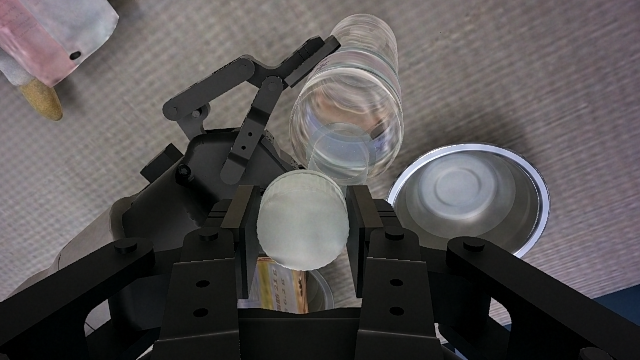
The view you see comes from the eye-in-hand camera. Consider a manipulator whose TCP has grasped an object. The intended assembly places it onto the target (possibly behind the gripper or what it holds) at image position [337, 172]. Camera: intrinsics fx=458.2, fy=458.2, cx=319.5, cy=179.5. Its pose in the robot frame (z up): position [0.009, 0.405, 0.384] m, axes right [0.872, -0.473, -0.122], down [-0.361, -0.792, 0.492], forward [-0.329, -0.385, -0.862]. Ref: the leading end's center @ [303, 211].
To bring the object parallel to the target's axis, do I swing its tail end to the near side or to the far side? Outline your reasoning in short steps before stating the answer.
If it were straight, the object would be seen about 35° from end-on
It's seen about 23° from end-on
Its tail end leans 35 - 23 = 12° to the near side, so its leading end points to the far side
=> Far side
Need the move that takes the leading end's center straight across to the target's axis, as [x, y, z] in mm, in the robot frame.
[6.8, -6.4, 0.0]
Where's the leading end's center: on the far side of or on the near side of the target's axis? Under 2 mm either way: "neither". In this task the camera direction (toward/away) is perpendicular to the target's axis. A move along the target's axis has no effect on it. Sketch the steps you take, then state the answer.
Leading end at [303, 211], target at [337, 172]
Gap along the axis ≈ 33.8 mm
Pushed straight on, it lands at [315, 166]
Its miss has a component of 1.4 px to the near side
Scale that way ≈ 2.11 px/mm
Offset = 1.4 / 2.11 = 0.7 mm
=> neither
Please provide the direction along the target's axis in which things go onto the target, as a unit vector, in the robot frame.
[0.00, 0.00, -1.00]
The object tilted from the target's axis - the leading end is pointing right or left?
Left
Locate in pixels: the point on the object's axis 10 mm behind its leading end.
[302, 222]
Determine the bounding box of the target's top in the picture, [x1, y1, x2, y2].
[307, 145, 367, 198]
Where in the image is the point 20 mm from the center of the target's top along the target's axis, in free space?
[332, 197]
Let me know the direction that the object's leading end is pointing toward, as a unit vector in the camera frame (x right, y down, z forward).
[-0.01, -0.33, 0.94]
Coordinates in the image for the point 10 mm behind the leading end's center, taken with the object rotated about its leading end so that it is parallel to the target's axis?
[298, 227]
